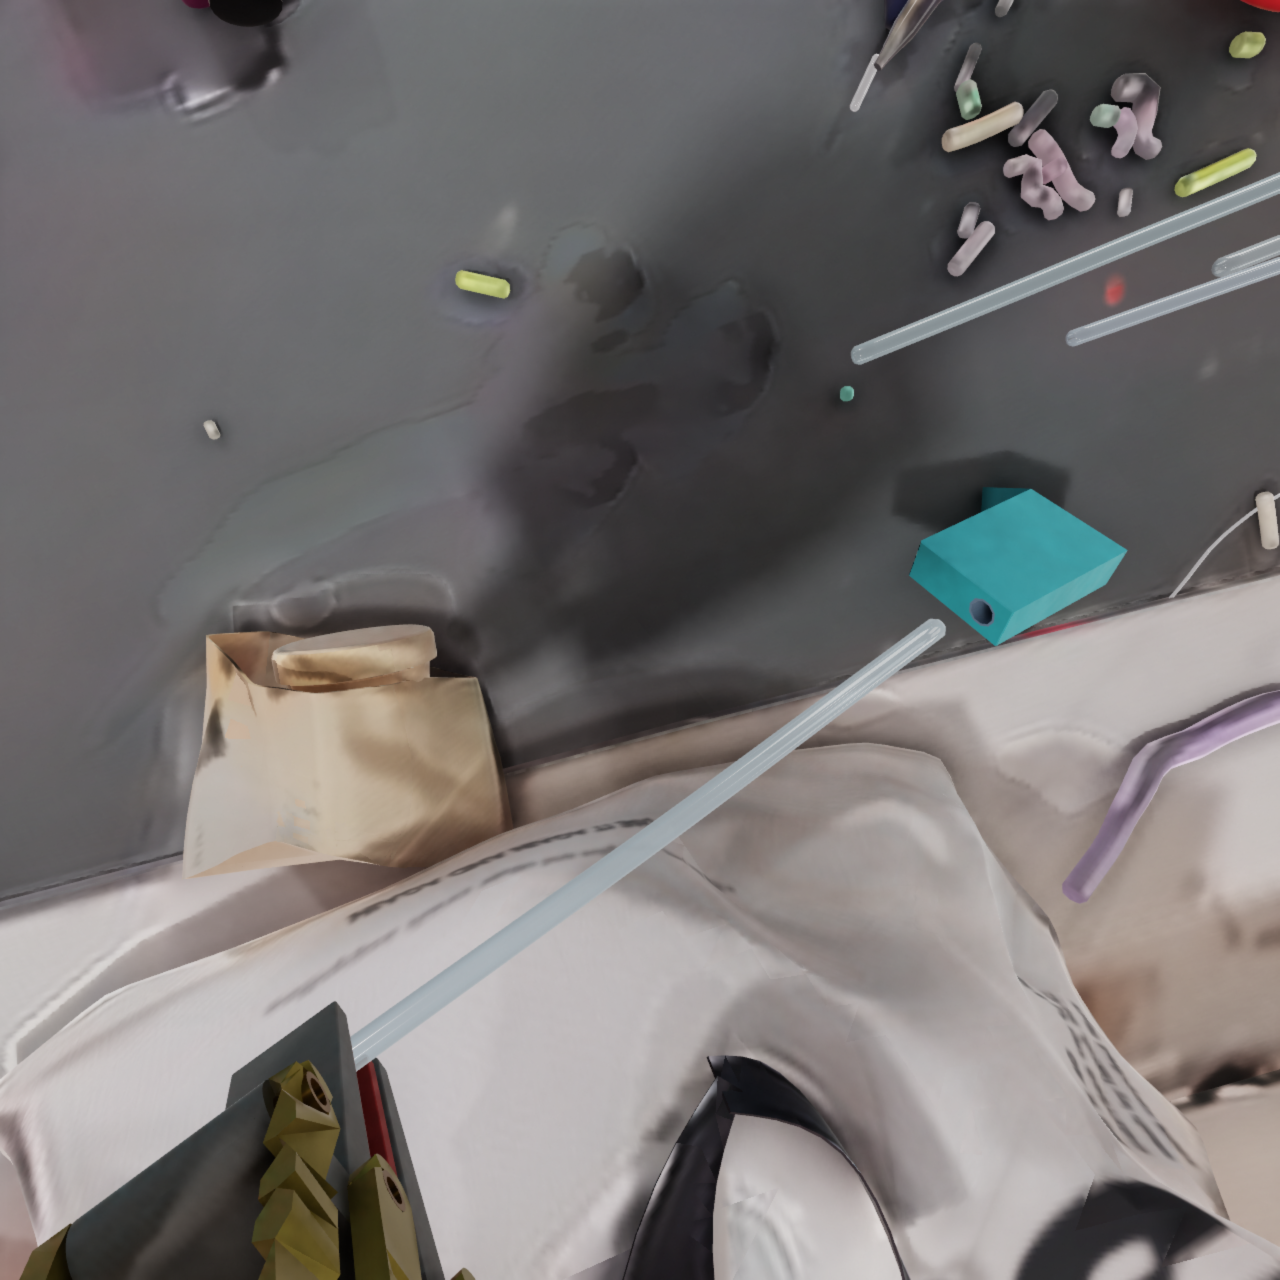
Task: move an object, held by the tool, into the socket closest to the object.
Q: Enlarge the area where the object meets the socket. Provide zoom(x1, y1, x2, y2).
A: zoom(830, 560, 990, 720)
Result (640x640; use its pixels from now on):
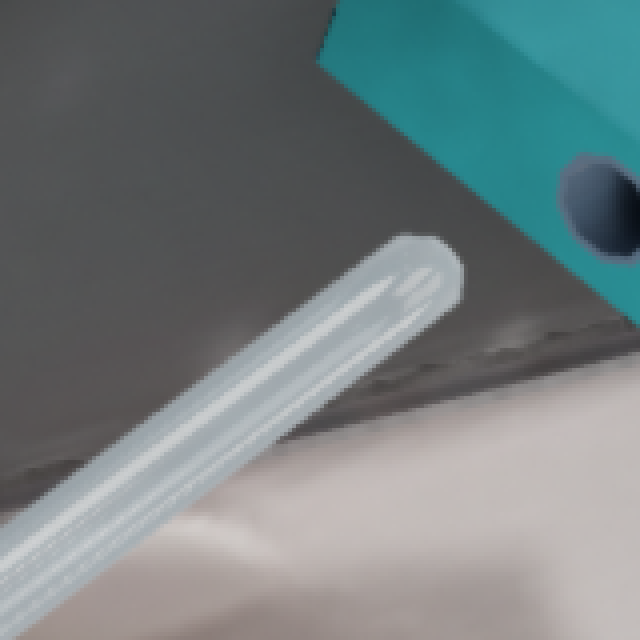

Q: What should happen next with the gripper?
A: Swing the object's back end 7.2° toward the top of the picture, pivoting on its leading end. Shift the object 3 mm toward the bottom of the picture and 1 mm to the far side. Then guide it straight in.
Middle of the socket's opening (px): (606, 209)
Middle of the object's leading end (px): (442, 258)
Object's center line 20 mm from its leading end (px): (265, 391)
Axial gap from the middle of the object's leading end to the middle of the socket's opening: 17 mm
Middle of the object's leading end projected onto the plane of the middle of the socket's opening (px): (599, 175)
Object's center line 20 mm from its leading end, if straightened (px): (246, 362)
